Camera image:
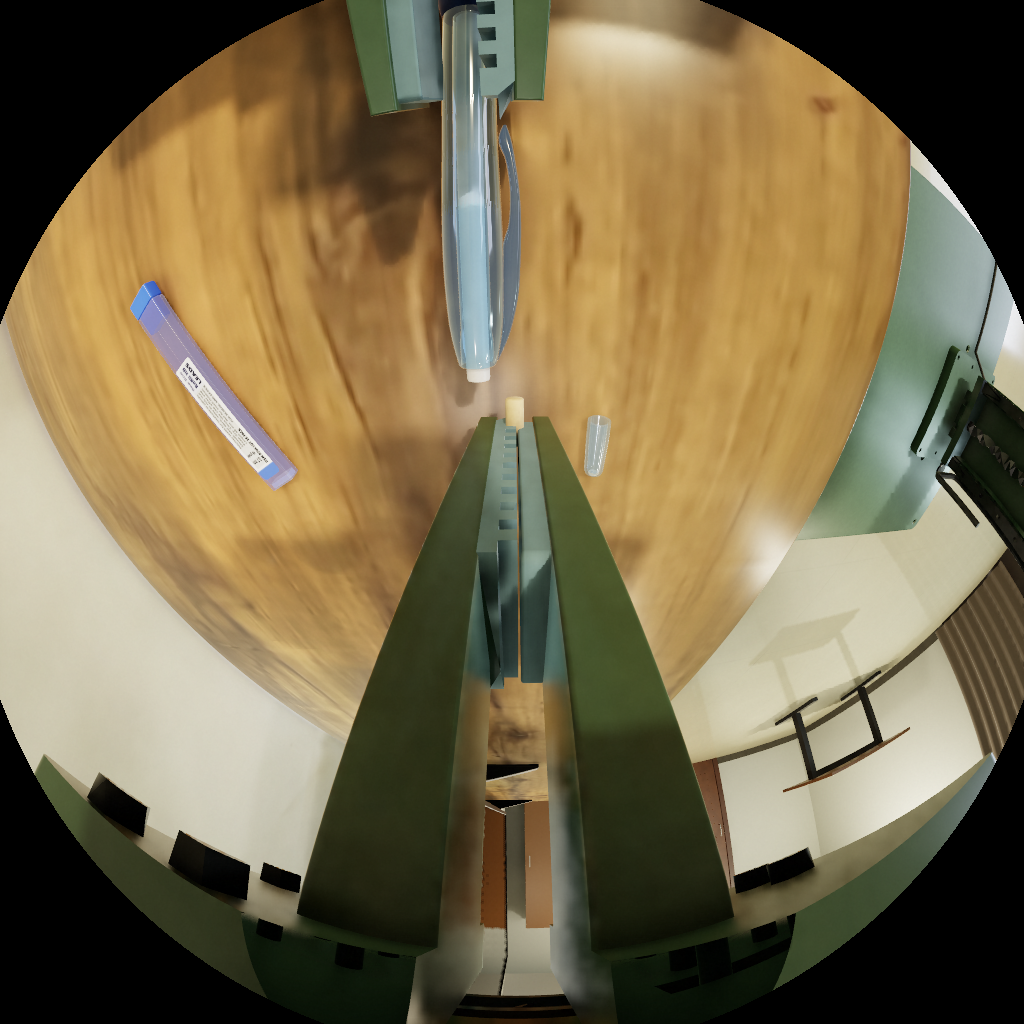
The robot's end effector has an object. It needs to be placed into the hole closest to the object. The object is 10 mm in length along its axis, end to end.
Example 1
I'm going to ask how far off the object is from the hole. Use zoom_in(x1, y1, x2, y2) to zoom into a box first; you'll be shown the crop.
zoom_in(420, 350, 570, 500)
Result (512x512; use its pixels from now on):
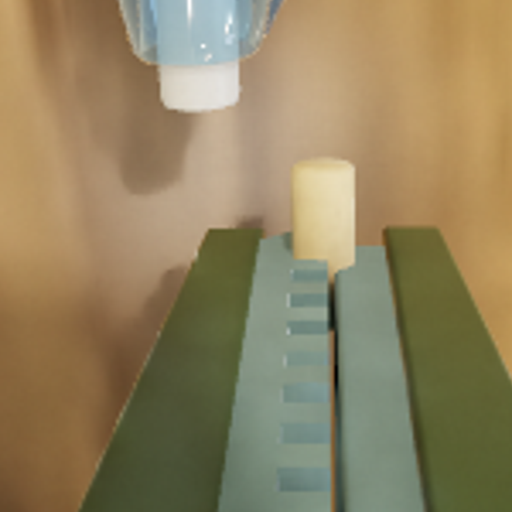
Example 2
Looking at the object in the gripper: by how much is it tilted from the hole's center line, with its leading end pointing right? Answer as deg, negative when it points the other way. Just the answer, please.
0.8
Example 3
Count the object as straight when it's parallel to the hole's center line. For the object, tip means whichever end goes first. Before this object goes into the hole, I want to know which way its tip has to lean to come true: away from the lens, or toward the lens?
Toward the lens
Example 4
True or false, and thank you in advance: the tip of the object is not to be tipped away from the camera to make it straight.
True
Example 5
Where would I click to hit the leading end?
(322, 163)
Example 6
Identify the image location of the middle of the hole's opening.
(200, 99)
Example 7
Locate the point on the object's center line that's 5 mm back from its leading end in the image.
(323, 248)
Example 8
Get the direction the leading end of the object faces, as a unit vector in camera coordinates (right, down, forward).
[-0.02, -0.87, -0.48]
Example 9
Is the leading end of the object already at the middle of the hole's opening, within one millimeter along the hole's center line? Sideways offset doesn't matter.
No
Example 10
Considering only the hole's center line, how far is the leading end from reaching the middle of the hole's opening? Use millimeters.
4 mm
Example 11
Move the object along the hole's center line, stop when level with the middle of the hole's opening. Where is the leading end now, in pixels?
(321, 94)
